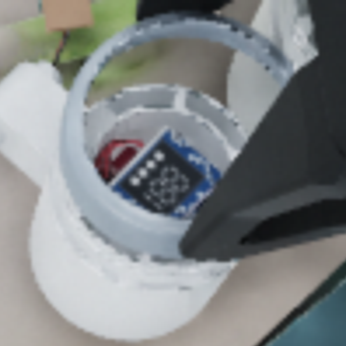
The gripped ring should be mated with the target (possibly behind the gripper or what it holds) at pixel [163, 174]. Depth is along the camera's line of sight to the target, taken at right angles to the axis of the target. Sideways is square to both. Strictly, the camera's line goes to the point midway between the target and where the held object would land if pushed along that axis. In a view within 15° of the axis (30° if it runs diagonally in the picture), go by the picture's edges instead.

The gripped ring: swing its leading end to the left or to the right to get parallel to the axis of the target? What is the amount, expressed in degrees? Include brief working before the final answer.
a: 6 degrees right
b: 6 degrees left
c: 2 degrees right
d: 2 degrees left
Leading end at (180,143)
10 mm back along its center line: (186,121)
If it were straight, that would be at (191,121)
The difference has a component of 4.1 px to the left
At about 4.21 px/mm, that's 4.1 / 4.21 = 1.0 mm
Its top leans asin(1.0 / 10) = 6° that way, so its leading end points to the right
Answer: b
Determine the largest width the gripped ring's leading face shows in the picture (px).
246
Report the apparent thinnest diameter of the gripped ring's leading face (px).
225
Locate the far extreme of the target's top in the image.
(204,92)
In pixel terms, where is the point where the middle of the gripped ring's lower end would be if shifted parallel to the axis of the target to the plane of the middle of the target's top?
(164,173)
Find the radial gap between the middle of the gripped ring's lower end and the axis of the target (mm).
0.4
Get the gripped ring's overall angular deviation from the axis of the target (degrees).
6
